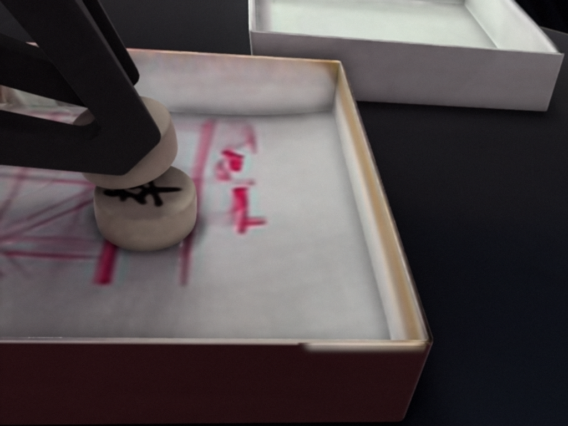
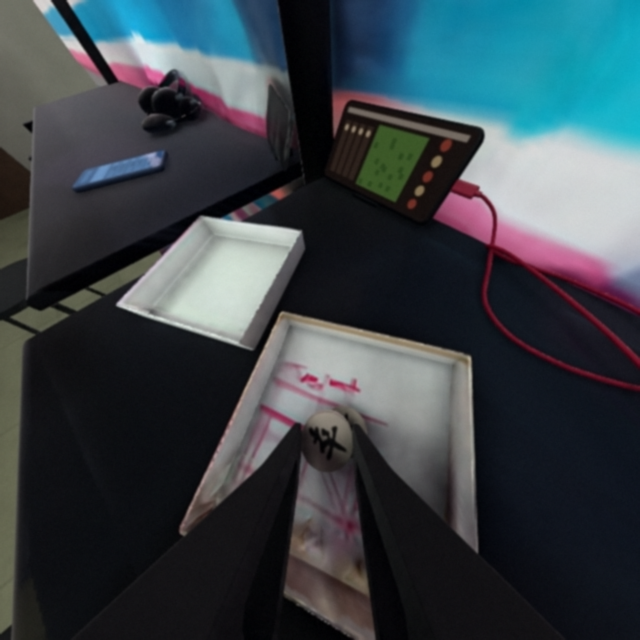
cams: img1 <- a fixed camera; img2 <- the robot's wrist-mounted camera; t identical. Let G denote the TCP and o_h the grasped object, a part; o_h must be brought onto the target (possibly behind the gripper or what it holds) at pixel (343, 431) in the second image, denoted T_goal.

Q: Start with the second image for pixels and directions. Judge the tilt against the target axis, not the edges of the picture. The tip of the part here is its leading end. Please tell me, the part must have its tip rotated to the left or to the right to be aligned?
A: To the right.
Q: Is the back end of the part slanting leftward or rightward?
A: It slants rightward.
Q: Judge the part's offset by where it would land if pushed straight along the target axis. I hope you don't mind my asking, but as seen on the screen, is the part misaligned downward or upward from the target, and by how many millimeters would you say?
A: Downward, 2.2 mm
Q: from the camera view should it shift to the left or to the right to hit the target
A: to the right
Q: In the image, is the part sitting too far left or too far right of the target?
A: Left
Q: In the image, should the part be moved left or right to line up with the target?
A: Right
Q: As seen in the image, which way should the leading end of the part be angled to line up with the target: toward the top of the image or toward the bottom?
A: bottom
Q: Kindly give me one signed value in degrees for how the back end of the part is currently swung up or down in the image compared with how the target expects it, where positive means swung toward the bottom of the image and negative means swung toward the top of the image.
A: +11°
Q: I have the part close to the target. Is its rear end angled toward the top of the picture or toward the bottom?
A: Bottom
